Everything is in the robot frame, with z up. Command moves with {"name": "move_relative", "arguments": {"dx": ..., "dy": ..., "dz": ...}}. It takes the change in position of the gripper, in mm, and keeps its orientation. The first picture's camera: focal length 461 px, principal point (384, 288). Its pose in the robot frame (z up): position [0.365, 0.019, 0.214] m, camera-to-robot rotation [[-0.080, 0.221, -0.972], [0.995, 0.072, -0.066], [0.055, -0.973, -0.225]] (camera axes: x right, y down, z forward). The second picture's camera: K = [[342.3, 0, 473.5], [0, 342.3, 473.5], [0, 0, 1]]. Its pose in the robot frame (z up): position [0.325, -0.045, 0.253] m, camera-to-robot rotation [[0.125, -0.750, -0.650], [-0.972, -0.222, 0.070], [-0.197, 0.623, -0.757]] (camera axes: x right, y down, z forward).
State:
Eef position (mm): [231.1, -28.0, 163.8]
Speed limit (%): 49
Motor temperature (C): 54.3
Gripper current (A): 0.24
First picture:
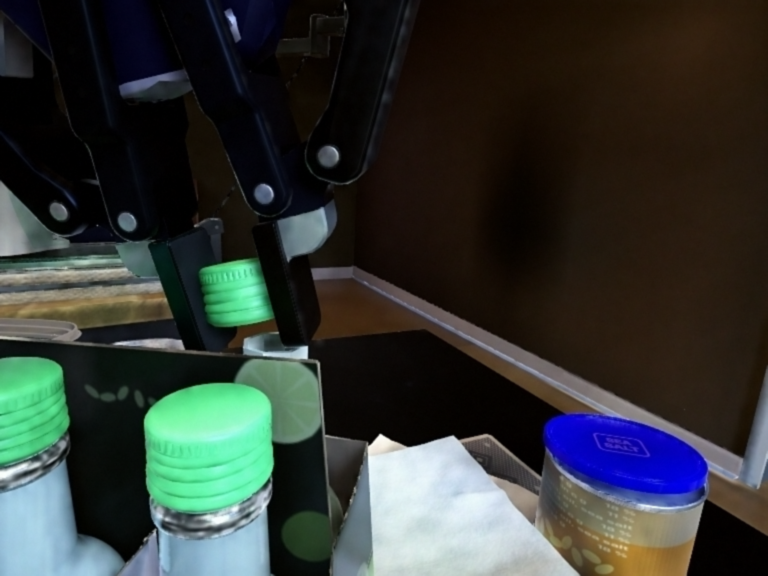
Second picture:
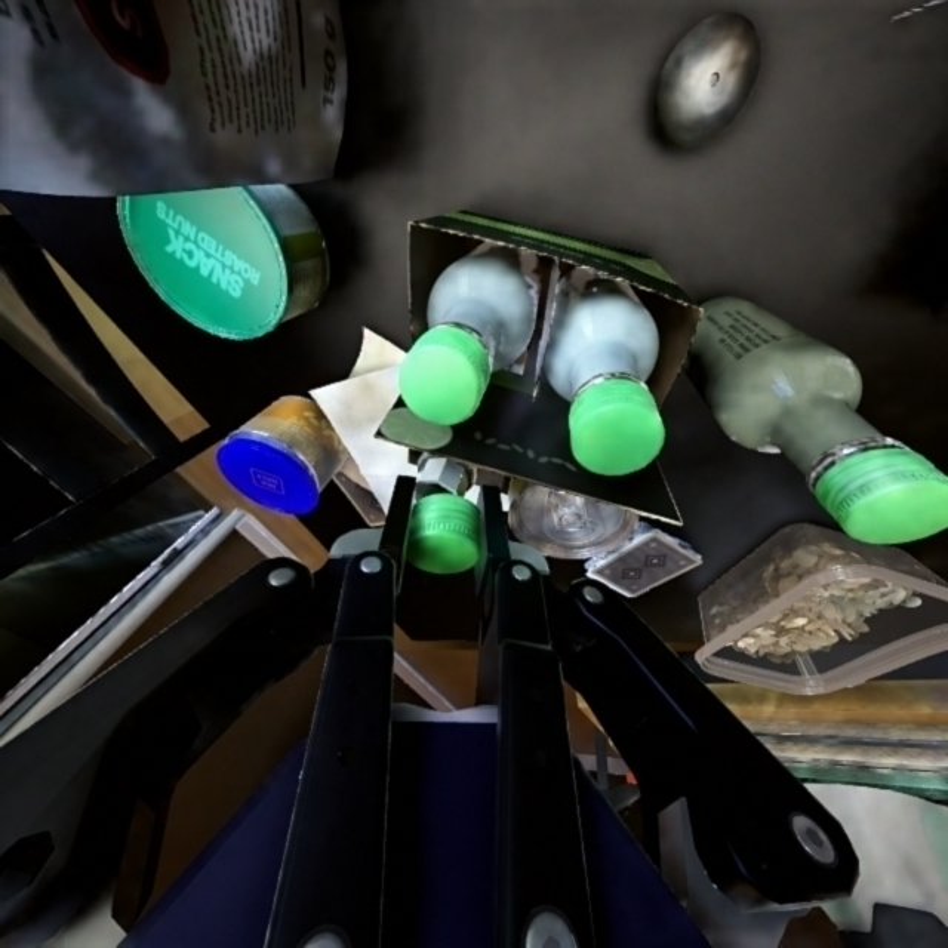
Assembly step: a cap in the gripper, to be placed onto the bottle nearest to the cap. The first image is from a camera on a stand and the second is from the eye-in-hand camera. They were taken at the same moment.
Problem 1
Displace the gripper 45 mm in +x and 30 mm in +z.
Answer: {"name": "move_relative", "arguments": {"dx": 45.0, "dy": 0.0, "dz": 30.0}}

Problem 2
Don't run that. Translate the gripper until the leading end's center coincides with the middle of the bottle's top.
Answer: {"name": "move_relative", "arguments": {"dx": -2.4, "dy": 6.3, "dz": -8.4}}

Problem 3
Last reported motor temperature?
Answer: 54.3 C
